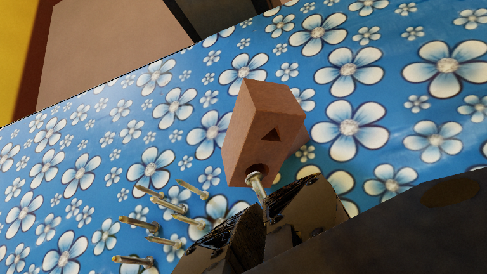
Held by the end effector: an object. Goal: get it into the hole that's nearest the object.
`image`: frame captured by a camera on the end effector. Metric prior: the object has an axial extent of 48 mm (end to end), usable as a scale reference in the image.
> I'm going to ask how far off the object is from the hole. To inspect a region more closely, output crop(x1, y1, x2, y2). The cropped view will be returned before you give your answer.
crop(190, 130, 290, 230)
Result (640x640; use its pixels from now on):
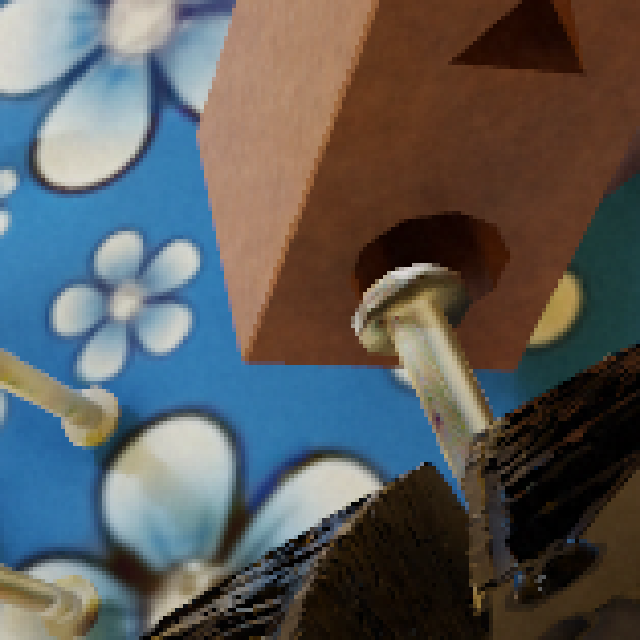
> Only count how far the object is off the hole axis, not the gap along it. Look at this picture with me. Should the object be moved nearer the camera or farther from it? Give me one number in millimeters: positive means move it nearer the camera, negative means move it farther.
-6.1 mm
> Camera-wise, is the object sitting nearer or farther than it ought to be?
nearer
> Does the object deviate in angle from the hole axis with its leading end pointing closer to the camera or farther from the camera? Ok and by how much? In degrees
closer, 7°
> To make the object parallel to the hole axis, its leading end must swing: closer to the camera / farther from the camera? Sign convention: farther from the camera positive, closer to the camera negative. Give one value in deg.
7
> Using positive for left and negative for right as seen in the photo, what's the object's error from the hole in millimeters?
+3.3 mm
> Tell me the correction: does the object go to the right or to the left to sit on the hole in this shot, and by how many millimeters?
To the right, 3.3 millimeters
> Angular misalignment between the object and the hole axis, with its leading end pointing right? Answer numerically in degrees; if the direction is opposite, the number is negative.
-7
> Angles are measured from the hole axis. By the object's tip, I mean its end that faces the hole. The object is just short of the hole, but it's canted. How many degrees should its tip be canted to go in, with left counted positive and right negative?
-7°
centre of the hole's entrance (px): (429, 269)
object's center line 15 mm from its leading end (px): (461, 418)
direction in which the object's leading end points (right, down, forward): [-0.34, -0.68, 0.65]
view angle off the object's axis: 57°
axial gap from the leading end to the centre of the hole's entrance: 6.7 mm
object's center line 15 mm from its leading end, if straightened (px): (438, 414)
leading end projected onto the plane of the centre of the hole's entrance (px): (386, 239)
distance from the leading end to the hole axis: 7.0 mm
